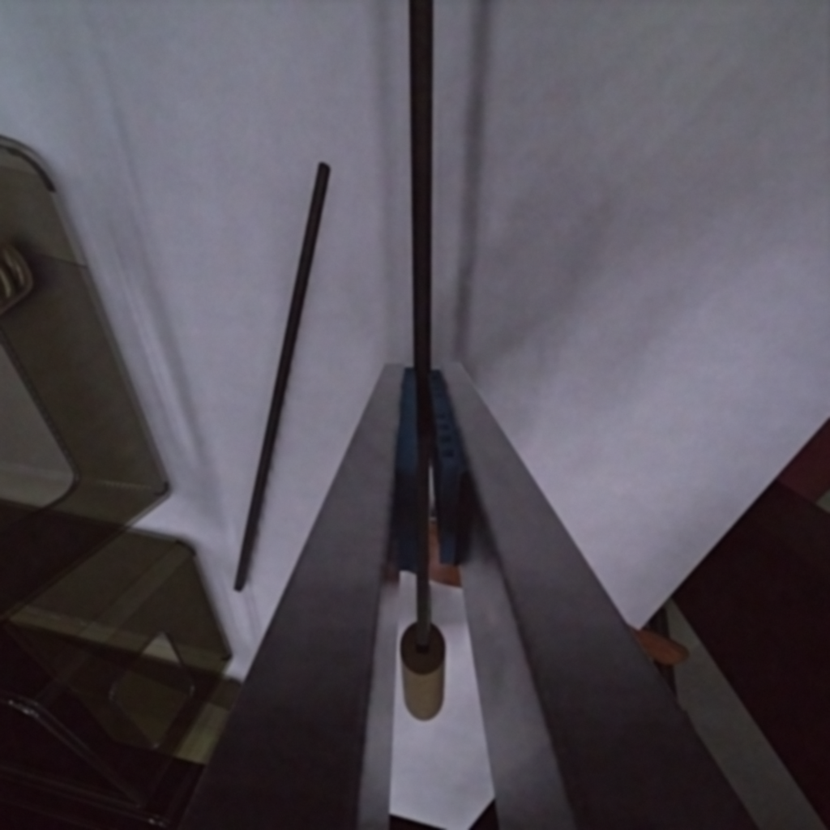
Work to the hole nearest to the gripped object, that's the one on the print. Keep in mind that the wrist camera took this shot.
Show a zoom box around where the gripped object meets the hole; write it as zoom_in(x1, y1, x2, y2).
zoom_in(370, 580, 470, 680)
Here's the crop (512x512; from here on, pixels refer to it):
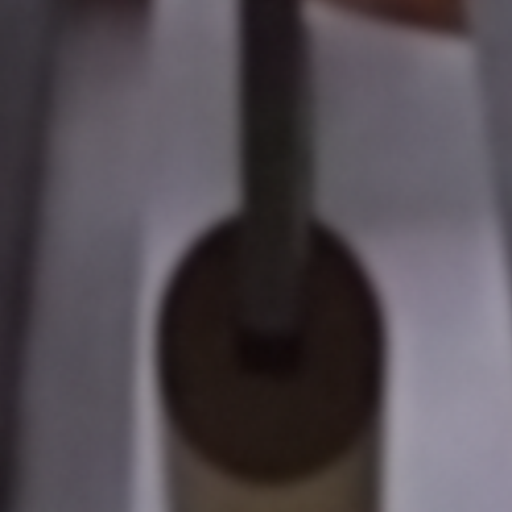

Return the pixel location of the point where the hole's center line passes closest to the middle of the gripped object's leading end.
(269,325)

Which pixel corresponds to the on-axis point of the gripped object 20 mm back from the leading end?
(272,178)

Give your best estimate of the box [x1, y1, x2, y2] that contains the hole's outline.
[232, 291, 306, 381]

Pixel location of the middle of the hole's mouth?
(270,335)

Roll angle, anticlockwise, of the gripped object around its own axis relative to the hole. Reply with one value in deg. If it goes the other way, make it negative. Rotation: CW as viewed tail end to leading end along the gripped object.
-2

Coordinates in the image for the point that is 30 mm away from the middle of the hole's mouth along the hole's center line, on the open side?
(265,142)

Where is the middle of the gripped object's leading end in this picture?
(272,299)

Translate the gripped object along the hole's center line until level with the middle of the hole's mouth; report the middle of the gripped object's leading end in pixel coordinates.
(272,309)

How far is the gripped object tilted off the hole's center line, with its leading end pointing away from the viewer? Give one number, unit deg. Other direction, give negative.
1

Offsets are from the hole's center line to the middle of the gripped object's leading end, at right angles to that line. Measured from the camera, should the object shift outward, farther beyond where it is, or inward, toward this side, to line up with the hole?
Inward

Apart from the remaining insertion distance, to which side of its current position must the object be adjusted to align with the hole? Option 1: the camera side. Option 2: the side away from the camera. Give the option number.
1

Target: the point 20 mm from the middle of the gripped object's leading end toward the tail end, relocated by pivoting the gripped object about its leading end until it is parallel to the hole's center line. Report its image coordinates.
(269,174)

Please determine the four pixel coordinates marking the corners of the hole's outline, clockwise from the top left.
(239,291), (306,298), (302,381), (232,372)

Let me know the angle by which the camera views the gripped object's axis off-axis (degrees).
25

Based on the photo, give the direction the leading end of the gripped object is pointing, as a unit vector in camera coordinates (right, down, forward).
[0.01, 0.90, 0.44]
